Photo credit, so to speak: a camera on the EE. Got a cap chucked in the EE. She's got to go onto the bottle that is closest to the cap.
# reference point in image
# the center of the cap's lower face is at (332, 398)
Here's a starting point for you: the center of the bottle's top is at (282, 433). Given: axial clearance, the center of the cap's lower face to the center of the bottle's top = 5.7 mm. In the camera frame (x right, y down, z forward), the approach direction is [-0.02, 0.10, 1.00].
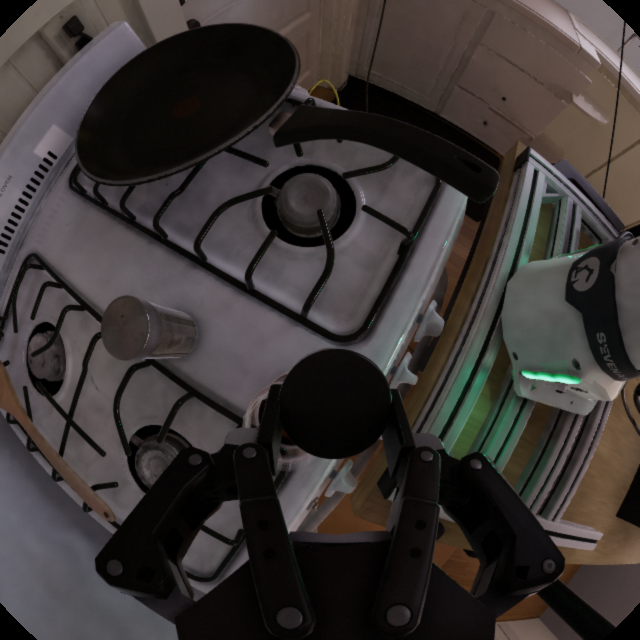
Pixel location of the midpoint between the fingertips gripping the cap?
(333, 399)
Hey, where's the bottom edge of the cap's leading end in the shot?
(332, 446)
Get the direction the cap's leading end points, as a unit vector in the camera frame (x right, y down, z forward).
[-0.04, 0.08, 1.00]
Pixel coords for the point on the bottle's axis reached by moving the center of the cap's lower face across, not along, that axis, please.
(281, 436)
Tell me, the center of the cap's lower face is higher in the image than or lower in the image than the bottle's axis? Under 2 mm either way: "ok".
higher
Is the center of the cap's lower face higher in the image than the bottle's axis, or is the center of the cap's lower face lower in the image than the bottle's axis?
higher
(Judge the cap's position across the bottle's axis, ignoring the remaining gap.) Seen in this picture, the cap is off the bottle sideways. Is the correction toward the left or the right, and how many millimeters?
Toward the left, 25.0 mm
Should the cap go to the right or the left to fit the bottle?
It should go to the left.
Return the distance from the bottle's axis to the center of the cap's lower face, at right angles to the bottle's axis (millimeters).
31.7 mm
